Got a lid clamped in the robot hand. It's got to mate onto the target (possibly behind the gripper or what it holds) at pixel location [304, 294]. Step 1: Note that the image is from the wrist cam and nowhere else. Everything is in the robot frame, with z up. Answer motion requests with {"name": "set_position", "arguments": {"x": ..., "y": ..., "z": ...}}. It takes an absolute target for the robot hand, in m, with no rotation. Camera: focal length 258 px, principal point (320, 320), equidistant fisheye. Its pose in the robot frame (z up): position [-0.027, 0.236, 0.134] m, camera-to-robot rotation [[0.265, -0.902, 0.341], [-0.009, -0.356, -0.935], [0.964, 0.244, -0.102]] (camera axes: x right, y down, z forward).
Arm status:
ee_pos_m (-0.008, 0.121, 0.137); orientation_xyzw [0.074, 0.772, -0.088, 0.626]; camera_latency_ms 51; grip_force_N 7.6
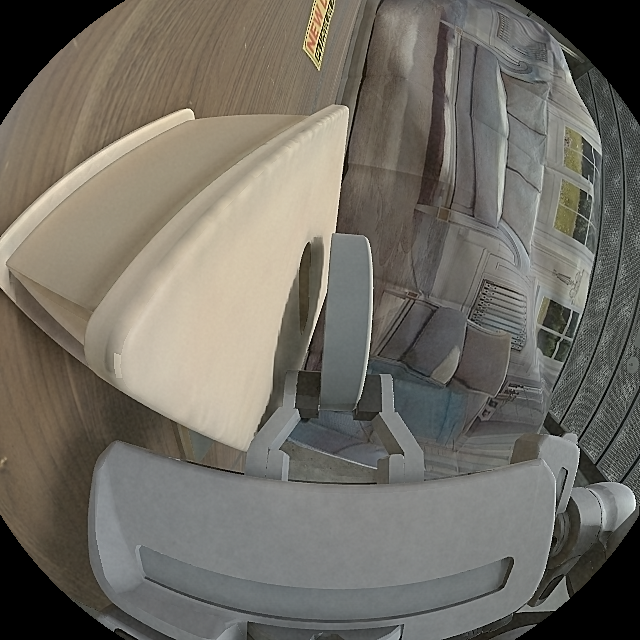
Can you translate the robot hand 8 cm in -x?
{"name": "set_position", "arguments": {"x": -0.088, "y": 0.121, "z": 0.137}}

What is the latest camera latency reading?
51 ms
